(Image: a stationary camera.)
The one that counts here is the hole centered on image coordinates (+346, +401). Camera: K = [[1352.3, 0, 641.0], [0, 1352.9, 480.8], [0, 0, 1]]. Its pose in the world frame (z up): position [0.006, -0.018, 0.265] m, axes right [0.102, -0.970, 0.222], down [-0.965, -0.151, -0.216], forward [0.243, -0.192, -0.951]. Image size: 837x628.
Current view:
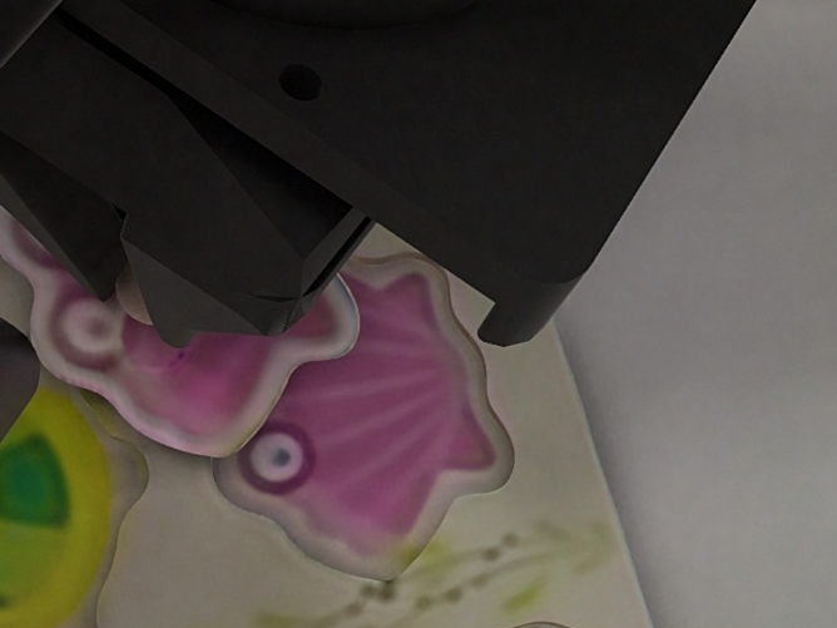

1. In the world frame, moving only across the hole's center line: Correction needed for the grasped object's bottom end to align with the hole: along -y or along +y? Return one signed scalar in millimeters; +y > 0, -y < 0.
-30
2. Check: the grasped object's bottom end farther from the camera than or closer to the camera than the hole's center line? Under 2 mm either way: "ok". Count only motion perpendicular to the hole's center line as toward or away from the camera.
Farther
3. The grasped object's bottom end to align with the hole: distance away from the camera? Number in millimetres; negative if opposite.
-22
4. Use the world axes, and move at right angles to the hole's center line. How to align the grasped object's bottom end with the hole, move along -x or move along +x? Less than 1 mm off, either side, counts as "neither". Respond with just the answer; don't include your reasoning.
-x
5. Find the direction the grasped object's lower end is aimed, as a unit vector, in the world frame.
[0.35, -0.09, -0.93]
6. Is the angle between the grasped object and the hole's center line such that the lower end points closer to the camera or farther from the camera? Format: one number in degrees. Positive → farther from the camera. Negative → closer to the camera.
19
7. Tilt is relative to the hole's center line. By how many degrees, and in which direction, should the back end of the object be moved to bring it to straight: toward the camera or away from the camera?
19°, away from the camera
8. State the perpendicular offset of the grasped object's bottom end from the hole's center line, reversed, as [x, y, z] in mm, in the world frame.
[-13.6, -30.3, 0.0]
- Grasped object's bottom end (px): (177, 262)
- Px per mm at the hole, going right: 5.6
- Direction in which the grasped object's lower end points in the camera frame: [-0.08, -0.13, 0.99]
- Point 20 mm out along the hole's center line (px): (348, 369)
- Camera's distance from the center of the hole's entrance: 25.4 cm
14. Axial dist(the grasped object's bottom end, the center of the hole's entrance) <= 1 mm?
No
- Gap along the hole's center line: 20 mm
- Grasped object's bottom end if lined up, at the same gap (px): (348, 369)
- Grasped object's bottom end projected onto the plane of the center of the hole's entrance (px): (188, 302)
